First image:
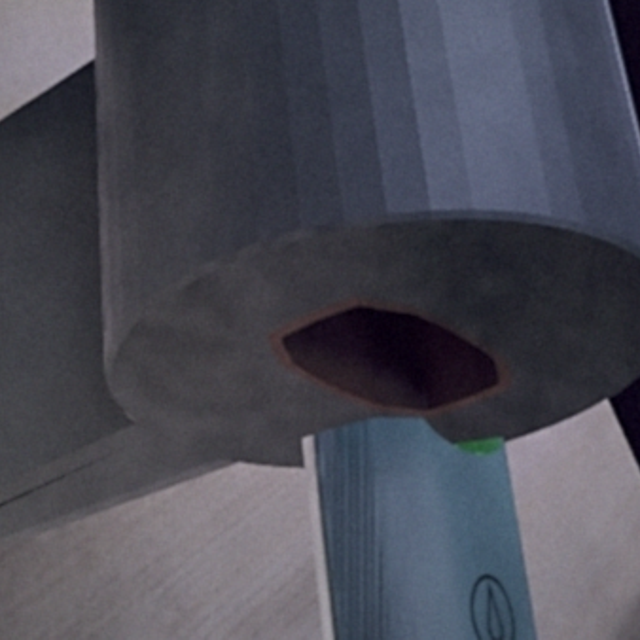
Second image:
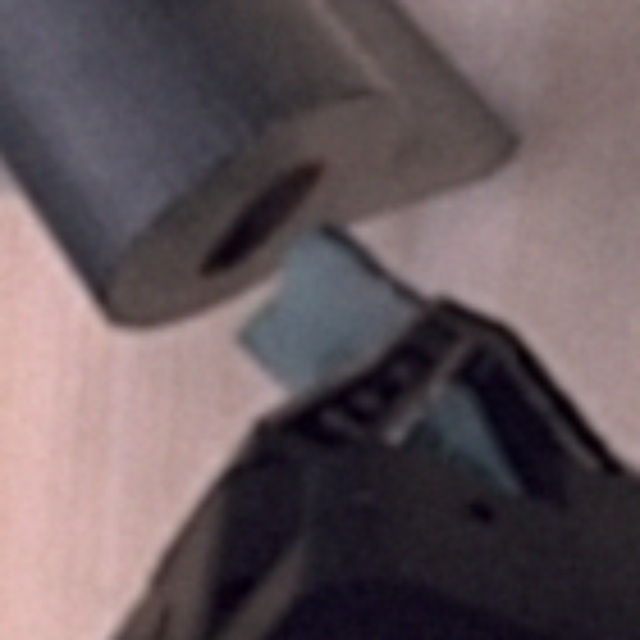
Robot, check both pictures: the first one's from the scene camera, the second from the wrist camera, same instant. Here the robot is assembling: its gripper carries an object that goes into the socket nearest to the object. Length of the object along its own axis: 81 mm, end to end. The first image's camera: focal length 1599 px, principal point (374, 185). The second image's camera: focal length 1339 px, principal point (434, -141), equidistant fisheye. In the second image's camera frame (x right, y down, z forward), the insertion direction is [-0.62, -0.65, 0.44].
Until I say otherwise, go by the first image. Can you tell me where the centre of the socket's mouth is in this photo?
(395, 361)
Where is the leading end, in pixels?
(408, 442)
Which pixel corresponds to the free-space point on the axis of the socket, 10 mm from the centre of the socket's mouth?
(408, 457)
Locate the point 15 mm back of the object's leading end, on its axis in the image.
(431, 606)
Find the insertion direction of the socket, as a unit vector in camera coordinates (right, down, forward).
[-0.12, -0.85, 0.51]
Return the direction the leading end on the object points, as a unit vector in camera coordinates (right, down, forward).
[-0.13, -0.92, 0.36]
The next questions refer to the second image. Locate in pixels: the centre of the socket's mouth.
(261, 220)
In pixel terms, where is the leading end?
(283, 281)
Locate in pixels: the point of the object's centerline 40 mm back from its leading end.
(489, 460)
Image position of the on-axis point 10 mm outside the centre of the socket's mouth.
(300, 271)
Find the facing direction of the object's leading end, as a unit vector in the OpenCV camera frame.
[-0.74, -0.54, 0.40]
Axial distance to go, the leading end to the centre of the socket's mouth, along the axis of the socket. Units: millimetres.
9.7 mm
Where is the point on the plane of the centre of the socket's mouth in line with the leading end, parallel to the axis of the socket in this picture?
(245, 232)
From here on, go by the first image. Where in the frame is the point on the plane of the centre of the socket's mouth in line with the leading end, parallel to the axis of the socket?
(395, 348)
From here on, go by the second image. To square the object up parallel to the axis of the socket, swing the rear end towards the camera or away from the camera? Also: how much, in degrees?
away, 0.8°
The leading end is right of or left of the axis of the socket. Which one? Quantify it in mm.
left, 3.0 mm
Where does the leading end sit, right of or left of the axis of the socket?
left
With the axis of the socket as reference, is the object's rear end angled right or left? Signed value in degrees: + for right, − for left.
9.6
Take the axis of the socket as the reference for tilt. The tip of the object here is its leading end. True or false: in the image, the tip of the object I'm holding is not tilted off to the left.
False
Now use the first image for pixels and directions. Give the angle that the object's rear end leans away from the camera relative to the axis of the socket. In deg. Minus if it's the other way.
9.6
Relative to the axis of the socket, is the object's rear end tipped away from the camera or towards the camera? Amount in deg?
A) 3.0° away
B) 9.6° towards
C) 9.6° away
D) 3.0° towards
C
